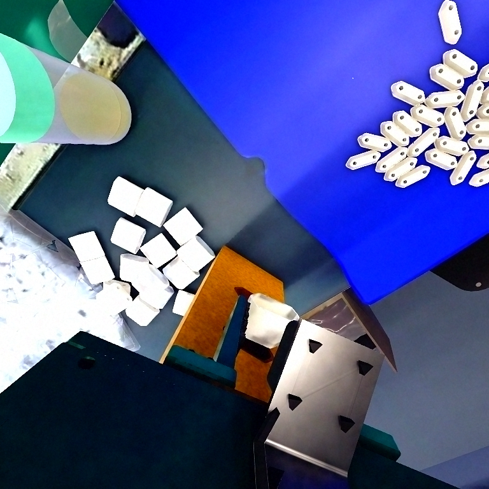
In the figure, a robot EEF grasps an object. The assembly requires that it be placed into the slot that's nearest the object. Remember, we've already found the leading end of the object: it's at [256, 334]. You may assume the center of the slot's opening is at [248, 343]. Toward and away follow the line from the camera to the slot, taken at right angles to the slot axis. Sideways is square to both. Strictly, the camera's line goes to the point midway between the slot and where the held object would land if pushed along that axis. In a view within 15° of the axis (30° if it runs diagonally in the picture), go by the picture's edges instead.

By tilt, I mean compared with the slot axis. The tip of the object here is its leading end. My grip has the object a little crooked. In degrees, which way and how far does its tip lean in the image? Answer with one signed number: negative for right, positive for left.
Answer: -4°
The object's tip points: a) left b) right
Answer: b
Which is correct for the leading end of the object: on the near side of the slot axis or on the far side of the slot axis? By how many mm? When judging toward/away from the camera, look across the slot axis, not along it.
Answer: Near side, 0.3 mm
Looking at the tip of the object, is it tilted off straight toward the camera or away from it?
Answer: Away
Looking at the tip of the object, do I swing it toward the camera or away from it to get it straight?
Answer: Toward
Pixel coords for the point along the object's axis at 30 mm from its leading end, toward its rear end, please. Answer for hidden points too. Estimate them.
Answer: [274, 307]
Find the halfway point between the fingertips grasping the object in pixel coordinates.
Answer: [264, 323]
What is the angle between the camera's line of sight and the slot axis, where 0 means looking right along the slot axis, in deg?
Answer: 54°
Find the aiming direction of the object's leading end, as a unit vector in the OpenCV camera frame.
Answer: [-0.37, 0.77, 0.52]
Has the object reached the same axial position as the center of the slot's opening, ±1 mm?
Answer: No
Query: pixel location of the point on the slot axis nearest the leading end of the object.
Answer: [256, 334]
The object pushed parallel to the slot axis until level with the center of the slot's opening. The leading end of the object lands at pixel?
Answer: [248, 343]
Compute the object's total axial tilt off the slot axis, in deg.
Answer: 14°
